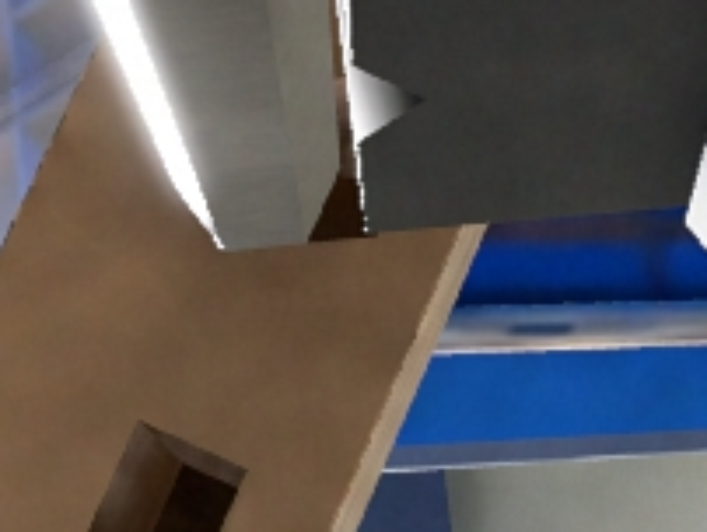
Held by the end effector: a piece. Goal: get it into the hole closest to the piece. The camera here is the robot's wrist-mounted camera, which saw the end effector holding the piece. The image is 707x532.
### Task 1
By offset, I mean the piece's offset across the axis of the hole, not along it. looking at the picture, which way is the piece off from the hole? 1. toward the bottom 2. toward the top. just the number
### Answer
1

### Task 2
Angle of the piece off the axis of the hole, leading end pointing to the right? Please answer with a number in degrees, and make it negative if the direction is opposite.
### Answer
-1

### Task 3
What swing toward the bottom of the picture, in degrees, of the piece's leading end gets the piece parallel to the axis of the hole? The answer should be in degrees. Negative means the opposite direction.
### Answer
1
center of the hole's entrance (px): (319, 160)
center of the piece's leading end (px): (257, 176)
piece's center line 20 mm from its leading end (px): (242, 114)
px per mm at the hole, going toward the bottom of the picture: 14.8
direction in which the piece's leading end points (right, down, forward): [0.04, 0.26, 0.97]
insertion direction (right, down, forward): [0.05, 0.27, 0.96]
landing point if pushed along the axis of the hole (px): (268, 213)
